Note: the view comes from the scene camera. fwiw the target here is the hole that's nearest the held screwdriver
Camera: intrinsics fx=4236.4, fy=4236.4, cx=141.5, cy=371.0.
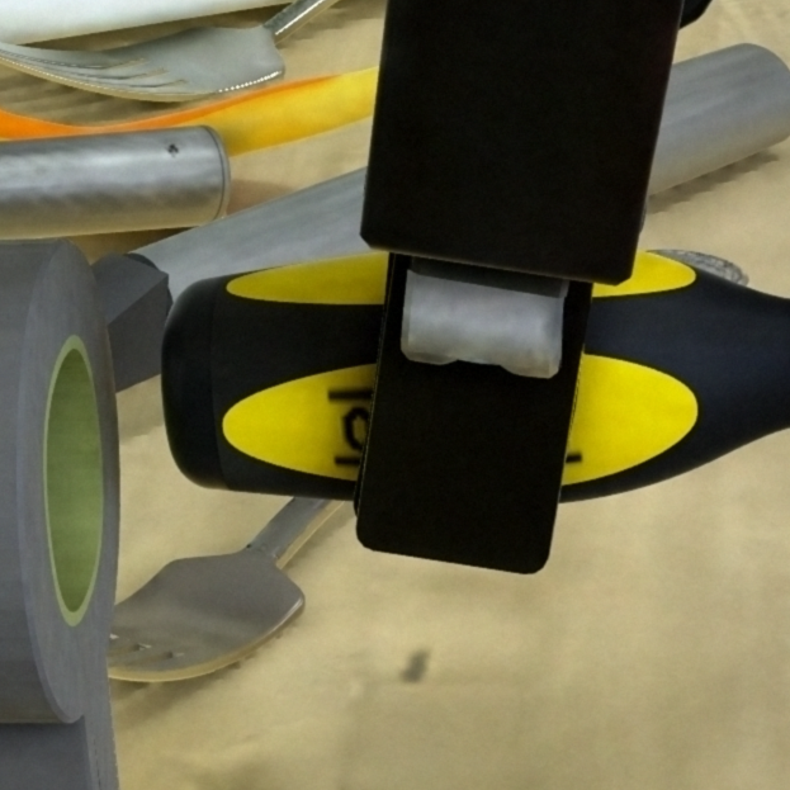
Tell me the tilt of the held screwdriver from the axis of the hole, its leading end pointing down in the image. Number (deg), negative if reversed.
+1.0

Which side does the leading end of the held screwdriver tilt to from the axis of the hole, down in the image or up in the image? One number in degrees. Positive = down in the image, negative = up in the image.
+1.0

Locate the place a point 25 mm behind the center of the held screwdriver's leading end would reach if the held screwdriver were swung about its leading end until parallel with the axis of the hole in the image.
(387, 381)

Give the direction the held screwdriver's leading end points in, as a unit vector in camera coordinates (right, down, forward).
[-0.98, 0.04, 0.19]

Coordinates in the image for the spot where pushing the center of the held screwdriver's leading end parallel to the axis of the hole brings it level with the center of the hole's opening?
(88, 386)

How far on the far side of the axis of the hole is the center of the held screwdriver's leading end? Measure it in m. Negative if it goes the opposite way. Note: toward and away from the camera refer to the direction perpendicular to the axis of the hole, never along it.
+0.0085

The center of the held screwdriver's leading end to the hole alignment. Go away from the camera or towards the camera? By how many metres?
0.0085 m towards

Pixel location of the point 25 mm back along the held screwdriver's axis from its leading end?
(387, 377)

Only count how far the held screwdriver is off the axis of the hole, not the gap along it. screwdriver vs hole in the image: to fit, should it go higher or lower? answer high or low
low

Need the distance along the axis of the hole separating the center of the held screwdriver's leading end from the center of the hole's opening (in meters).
0.0089

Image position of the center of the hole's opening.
(74, 480)

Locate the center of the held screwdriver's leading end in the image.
(166, 385)
